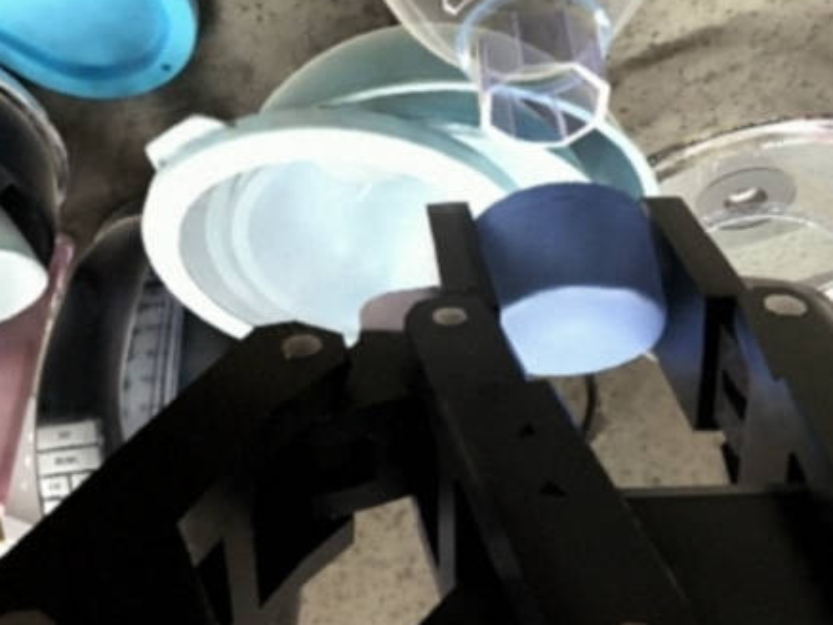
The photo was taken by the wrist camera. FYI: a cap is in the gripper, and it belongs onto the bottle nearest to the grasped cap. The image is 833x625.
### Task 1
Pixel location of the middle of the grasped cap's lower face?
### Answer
[556, 235]
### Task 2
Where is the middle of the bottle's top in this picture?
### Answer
[544, 107]
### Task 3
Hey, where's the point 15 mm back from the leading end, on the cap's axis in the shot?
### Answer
[568, 314]
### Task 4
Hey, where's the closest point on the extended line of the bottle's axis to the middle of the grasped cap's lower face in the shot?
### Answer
[567, 239]
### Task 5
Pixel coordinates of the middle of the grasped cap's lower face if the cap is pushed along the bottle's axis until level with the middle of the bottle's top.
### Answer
[534, 103]
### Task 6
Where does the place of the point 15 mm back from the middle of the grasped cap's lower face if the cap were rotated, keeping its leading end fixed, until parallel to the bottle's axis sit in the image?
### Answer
[569, 313]
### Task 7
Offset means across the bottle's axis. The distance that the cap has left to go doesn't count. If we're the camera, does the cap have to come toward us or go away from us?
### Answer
away from us
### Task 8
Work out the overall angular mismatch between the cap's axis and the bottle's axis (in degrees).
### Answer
1.1 degrees
